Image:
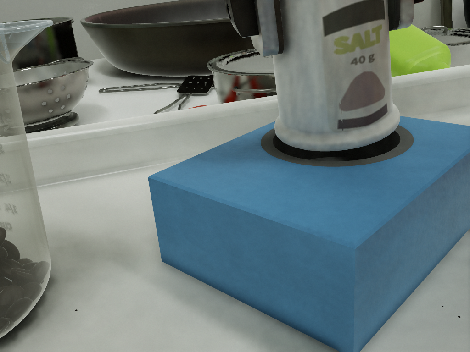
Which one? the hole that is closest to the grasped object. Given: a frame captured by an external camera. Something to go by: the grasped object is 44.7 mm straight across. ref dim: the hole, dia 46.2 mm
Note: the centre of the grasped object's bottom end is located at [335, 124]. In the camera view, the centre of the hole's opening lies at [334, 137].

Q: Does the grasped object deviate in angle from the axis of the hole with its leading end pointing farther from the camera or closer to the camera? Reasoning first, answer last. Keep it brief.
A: If it were straight, the grasped object would be seen about 72° from end-on
It's seen about 66° from end-on
Its rear end leans 72 - 66 = 6° closer to the camera, so its leading end points farther from the camera
=> Farther

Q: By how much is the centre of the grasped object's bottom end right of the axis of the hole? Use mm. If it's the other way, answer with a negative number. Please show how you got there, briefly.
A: Leading end at [335, 124], hole at [334, 137]
Gap along the axis ≈ 5.3 mm
Pushed straight in, it lands at [335, 138]
Its miss has a component of 1.0 px right
Scale that way ≈ 2.75 px/mm
Offset = 1.0 / 2.75 = 0.4 mm
=> 0.4

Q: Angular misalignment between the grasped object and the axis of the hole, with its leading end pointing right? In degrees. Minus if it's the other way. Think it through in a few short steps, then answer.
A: Leading end at [335, 124]
30 mm back along its center line: [329, 43]
If it were straight, that would be at [335, 41]
The difference has a component of 6.5 px left
At about 3.0 px/mm, that's 6.5 / 3.0 = 2.2 mm
Its rear end leans asin(2.2 / 30) = 4° that way, so its leading end points right
=> 4

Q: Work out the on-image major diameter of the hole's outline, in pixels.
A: 127

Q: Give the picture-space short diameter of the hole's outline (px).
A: 42

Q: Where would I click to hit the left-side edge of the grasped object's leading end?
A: [275, 130]

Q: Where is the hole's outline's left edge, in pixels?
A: [273, 139]

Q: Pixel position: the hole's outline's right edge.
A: [400, 136]

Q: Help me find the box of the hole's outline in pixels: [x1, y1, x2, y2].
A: [273, 119, 400, 161]

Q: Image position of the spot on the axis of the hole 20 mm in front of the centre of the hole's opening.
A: [334, 84]

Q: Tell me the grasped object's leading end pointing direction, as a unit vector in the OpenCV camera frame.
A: [0.17, 0.87, 0.47]

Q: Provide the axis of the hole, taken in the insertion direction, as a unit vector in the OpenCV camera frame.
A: [0.08, 0.91, 0.40]
